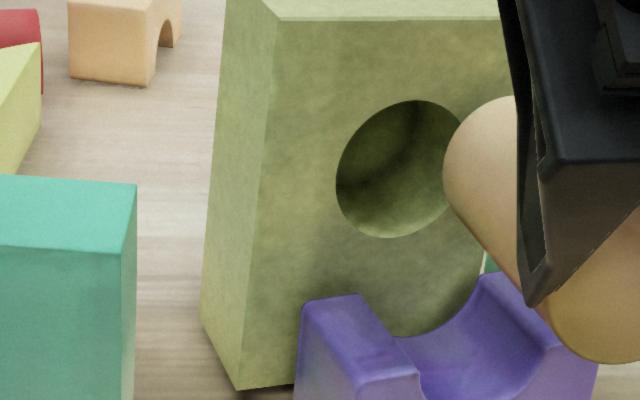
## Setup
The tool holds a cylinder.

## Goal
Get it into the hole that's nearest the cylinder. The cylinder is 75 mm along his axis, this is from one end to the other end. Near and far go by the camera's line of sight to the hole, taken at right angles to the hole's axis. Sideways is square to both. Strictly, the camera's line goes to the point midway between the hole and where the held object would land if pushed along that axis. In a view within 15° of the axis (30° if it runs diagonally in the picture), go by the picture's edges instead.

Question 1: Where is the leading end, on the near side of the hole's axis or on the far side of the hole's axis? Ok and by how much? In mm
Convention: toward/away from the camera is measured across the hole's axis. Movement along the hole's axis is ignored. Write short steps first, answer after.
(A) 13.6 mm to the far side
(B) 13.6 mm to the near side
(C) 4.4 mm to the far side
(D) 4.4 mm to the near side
Leading end at (507, 165), hole at (403, 171)
Gap along the axis ≈ 14.3 mm
Pushed straight in, it lands at (483, 143)
Its miss has a component of 37.9 px to the far side
Scale that way ≈ 2.78 px/mm
Offset = 37.9 / 2.78 = 13.6 mm
So: A
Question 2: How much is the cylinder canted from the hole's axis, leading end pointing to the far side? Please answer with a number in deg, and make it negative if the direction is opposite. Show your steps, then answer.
Leading end at (507, 165)
50 mm back along its center line: (581, 235)
If it were straight, that would be at (610, 256)
The difference has a component of 32.3 px to the near side
At about 2.94 px/mm, that's 32.3 / 2.94 = 11.0 mm
Its rear end leans asin(11.0 / 50) = 13° that way, so its leading end points to the far side
So: 13
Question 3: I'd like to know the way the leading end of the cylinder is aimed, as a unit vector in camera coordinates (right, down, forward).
[-0.19, -0.36, 0.91]
